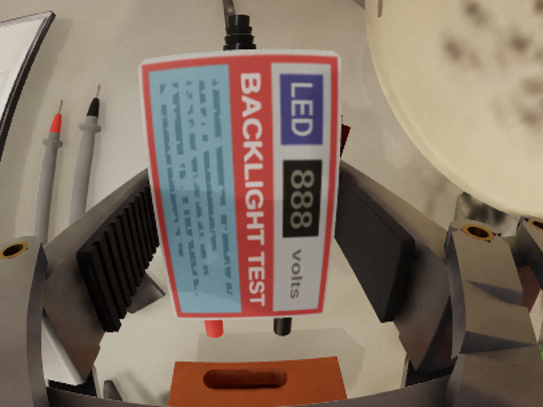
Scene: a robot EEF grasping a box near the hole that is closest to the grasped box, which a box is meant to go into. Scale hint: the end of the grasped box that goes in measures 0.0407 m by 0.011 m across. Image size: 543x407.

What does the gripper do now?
Swing the box's back end 7 deg to the near side, pivoting on its leading end. Shift the box 2.6 mm left and 8.7 mm to the near side. Then slide it straight in.
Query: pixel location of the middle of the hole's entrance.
(245, 378)
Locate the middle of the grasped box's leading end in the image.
(248, 331)
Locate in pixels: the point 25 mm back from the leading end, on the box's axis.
(246, 286)
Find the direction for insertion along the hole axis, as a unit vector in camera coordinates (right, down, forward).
[0.02, 0.87, 0.50]
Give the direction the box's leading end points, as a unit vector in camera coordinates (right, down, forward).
[0.03, 0.92, 0.39]
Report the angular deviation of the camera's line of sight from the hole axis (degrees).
29
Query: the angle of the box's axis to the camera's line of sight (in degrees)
45
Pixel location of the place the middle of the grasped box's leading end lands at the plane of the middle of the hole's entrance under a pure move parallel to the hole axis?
(249, 364)
